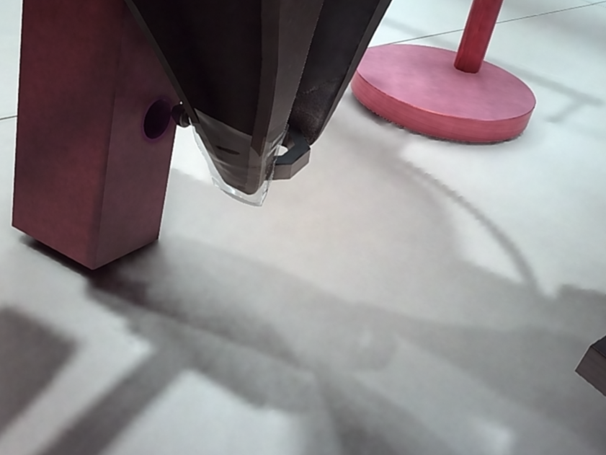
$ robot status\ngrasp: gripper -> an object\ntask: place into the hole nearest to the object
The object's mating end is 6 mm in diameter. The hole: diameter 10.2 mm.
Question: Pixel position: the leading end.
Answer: [174, 110]
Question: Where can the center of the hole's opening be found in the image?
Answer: [157, 119]
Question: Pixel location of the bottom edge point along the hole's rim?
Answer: [150, 138]
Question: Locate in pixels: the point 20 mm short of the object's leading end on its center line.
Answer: [240, 138]
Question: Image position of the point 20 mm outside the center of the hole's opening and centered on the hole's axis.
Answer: [224, 147]
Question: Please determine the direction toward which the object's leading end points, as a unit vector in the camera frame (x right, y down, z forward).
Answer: [-0.86, -0.39, 0.33]
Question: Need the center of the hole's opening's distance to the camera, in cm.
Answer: 15.3 cm
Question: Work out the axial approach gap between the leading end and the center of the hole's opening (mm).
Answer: 2.0
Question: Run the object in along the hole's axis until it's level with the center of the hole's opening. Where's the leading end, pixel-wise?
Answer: [168, 108]
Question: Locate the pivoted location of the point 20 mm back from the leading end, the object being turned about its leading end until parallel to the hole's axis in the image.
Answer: [241, 138]
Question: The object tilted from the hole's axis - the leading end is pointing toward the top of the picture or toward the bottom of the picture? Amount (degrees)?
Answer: 1° up
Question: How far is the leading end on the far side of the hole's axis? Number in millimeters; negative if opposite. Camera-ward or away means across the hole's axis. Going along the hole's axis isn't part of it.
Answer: +2.5
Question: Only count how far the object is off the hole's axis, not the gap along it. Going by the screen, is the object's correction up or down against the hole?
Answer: The correction is down on the screen.
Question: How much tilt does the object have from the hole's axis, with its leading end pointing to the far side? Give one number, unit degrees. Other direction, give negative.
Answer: +1
